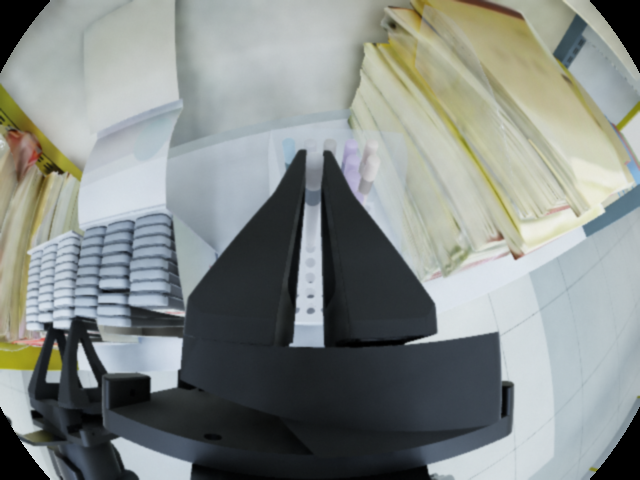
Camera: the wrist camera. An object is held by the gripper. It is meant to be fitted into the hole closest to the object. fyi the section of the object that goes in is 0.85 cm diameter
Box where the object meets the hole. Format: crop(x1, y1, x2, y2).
crop(270, 190, 370, 290)
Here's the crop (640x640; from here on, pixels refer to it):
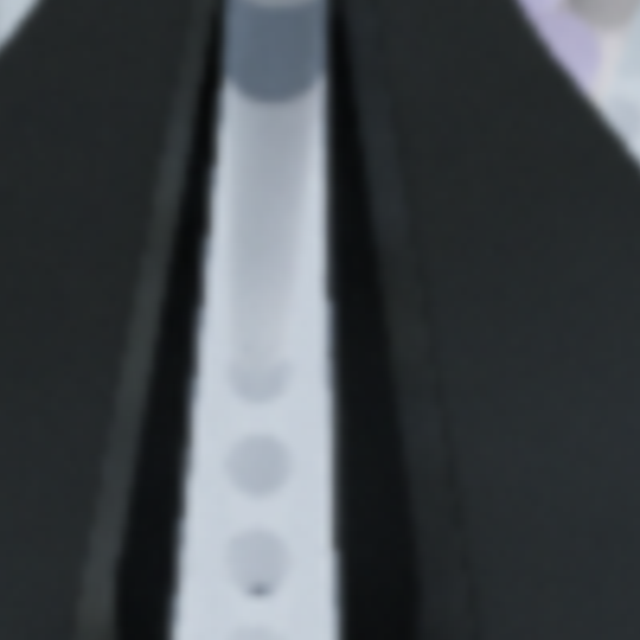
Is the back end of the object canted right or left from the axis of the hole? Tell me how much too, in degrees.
right, 1.5°
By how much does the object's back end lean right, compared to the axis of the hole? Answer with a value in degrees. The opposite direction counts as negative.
+1.5
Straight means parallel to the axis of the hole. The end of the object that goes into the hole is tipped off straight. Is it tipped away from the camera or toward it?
away
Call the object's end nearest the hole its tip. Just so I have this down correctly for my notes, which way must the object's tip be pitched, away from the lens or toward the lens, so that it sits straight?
Toward
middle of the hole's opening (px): (258,371)
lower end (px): (257,344)
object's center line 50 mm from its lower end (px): (263,235)
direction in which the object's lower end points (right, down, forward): [-0.05, 0.26, 0.97]
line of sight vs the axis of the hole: 18.8°
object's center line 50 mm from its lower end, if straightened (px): (249,193)
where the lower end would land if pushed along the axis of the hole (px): (258,352)
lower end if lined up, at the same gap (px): (258,363)
